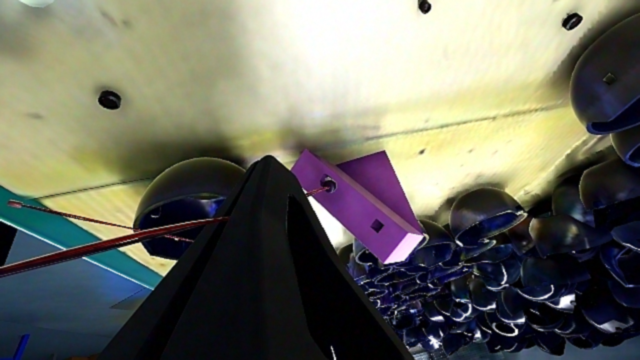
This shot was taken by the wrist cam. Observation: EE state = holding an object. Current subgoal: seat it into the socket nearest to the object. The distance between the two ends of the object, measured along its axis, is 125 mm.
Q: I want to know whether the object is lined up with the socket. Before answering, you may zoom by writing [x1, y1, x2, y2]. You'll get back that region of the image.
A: [270, 120, 370, 220]
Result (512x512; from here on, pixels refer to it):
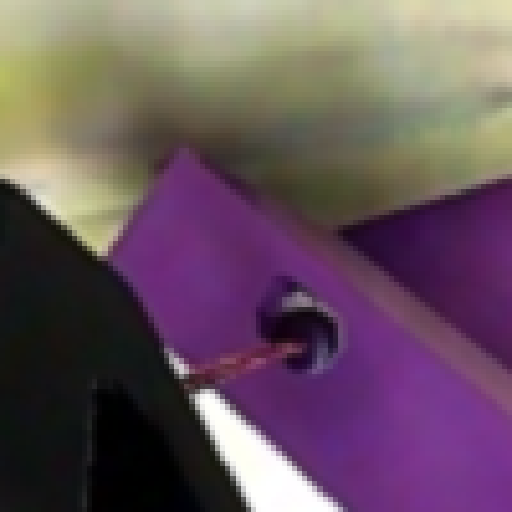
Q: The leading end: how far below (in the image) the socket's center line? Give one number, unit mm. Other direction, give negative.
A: 0
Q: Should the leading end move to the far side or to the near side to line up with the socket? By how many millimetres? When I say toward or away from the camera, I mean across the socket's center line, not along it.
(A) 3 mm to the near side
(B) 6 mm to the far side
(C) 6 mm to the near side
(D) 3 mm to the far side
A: B
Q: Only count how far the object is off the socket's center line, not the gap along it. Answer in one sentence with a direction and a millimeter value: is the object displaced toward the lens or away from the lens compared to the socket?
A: It is displaced 6 mm toward the lens.
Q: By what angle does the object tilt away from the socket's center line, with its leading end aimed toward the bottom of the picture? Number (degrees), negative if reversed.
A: -9
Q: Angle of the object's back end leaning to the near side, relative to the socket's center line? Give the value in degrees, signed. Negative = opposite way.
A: 17
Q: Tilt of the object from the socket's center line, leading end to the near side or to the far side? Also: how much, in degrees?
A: 17 degrees to the far side
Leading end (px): (313, 333)
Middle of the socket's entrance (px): (285, 316)
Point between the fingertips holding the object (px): (22, 250)
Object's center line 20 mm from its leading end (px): (252, 350)
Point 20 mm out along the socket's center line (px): (178, 271)
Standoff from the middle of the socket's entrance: 4 mm
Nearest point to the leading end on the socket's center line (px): (267, 308)
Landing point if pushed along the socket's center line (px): (330, 340)
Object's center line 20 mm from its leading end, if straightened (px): (205, 288)
